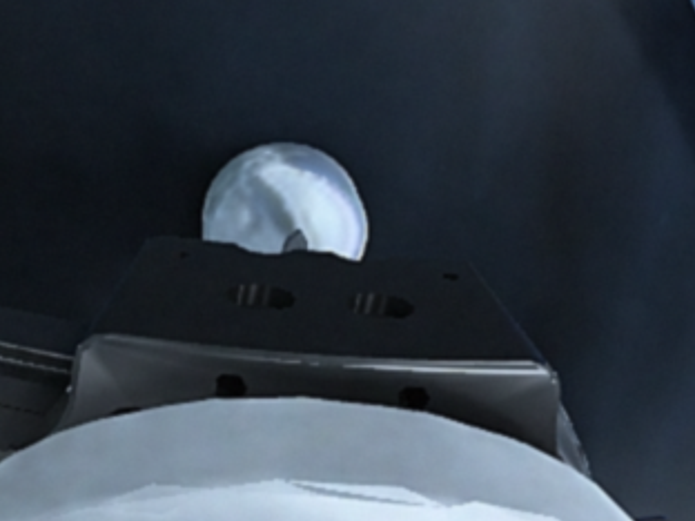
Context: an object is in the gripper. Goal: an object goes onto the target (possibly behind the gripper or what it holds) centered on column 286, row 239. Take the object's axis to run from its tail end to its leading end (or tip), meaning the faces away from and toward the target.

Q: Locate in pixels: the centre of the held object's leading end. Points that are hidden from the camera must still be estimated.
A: x=289, y=266
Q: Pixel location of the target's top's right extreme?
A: x=365, y=223
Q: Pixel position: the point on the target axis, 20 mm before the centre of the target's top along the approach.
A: x=295, y=285
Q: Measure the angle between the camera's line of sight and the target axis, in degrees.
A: 27.9 degrees
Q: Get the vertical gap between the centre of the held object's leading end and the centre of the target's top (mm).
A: 7.6 mm
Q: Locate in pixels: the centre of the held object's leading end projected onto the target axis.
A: x=289, y=255
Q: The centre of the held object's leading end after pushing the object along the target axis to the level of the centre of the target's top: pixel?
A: x=285, y=249
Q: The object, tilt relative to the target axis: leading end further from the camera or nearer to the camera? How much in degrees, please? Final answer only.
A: further, 1.3 degrees
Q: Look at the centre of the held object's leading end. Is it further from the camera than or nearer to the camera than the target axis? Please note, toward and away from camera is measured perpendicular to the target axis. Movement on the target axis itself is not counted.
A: further
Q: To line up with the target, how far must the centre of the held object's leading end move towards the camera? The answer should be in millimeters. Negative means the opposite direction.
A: 2.6
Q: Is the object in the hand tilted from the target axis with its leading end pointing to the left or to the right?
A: right
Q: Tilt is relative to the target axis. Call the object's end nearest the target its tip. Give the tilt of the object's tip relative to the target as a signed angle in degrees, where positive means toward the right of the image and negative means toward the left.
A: +7.0°
